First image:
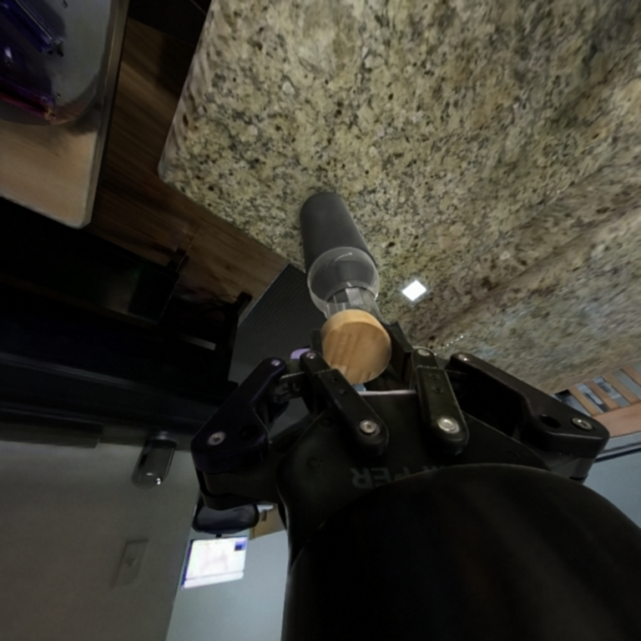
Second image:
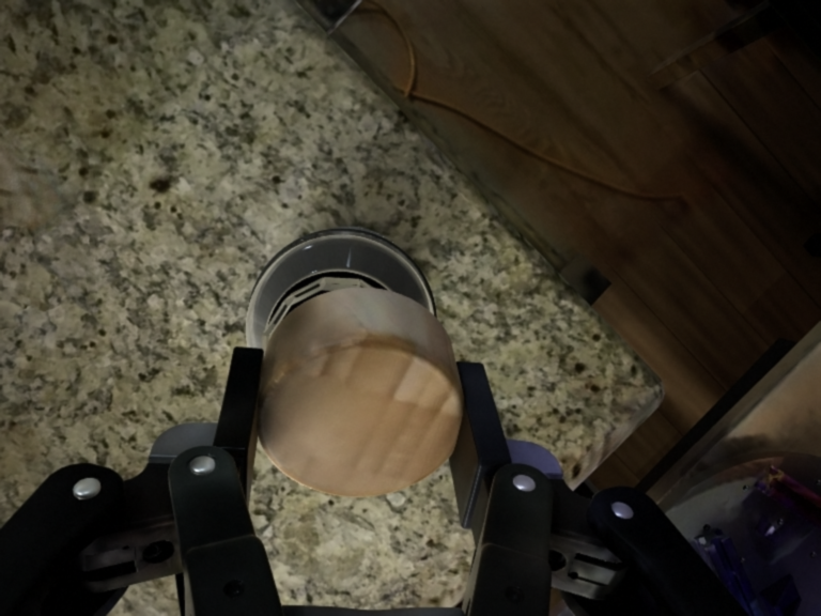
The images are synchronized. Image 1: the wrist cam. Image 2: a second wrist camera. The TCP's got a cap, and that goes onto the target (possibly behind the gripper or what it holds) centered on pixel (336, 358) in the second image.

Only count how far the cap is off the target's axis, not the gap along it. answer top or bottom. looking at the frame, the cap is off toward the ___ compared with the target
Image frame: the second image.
top
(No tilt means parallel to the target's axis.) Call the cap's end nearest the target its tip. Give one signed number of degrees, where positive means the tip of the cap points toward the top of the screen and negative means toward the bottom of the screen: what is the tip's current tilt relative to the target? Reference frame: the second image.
25
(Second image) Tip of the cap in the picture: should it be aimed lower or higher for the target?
lower
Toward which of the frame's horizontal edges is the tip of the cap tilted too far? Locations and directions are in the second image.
Toward the top edge
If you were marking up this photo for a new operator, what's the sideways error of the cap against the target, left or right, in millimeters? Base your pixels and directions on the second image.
Right, 6.8 mm
